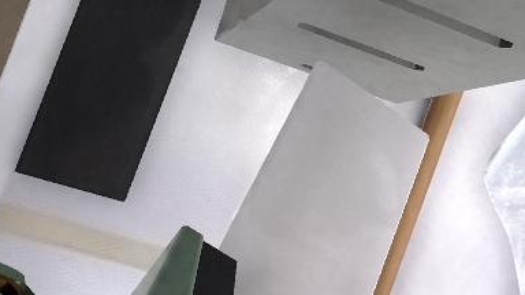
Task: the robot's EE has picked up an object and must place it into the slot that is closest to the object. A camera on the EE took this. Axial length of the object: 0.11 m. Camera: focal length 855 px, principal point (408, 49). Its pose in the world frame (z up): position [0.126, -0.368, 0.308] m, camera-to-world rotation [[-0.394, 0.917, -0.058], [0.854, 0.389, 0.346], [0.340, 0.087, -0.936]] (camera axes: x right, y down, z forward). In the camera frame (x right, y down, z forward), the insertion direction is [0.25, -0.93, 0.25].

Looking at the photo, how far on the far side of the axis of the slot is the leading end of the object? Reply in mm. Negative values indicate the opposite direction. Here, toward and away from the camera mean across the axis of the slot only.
-5.7
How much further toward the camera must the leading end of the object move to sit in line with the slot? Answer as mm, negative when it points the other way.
-5.7
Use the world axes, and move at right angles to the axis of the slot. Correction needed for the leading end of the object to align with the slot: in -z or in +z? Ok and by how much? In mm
-z, 7.4 mm
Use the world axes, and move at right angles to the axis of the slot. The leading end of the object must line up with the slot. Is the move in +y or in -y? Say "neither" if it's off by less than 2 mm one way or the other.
-y
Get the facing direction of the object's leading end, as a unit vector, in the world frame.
[-0.78, 0.21, -0.59]
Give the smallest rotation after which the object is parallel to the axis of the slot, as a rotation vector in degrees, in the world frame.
[-5, 23, 15]
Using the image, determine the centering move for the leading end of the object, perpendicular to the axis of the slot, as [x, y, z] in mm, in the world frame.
[2.0, -4.4, -7.4]
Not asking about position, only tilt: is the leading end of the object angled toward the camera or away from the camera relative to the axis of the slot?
Away
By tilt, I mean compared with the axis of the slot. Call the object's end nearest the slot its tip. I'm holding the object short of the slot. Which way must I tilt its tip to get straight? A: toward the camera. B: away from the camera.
A
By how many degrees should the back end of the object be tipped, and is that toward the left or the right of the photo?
7°, toward the right.
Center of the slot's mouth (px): (361, 47)
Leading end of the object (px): (374, 101)
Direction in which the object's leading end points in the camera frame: [0.29, -0.68, 0.67]
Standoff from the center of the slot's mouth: 14.1 mm
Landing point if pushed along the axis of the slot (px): (388, 49)
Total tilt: 28°
